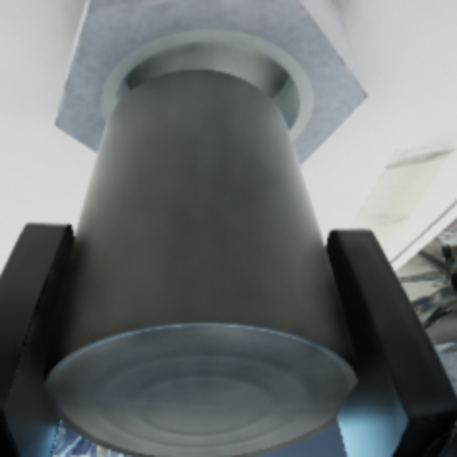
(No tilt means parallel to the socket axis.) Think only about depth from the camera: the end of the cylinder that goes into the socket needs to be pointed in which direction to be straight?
Toward the camera

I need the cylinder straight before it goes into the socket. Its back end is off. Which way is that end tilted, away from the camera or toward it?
Toward the camera.

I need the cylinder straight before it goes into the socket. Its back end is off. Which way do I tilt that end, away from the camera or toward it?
Away from the camera.

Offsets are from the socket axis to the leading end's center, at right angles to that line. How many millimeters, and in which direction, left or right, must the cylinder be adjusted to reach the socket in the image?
3 mm, right

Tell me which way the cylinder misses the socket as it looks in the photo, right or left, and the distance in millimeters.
Left, 3 millimeters
